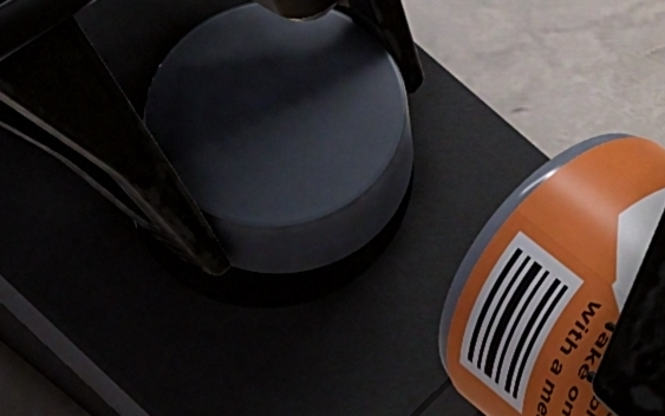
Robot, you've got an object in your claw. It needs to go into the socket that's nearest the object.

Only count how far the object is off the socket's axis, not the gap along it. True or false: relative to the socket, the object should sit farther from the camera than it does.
True
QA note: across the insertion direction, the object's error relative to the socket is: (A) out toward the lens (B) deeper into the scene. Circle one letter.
A
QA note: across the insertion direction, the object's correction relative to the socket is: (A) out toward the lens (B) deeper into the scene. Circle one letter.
B
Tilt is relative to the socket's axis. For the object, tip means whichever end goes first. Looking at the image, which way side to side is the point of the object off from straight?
Left
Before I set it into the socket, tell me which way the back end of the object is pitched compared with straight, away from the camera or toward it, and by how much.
Away from the camera by 5°
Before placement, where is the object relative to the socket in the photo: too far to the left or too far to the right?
It's too far to the right.
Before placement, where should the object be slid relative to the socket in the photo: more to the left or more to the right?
It should be slid more to the left.
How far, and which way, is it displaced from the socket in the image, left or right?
3.2 mm right
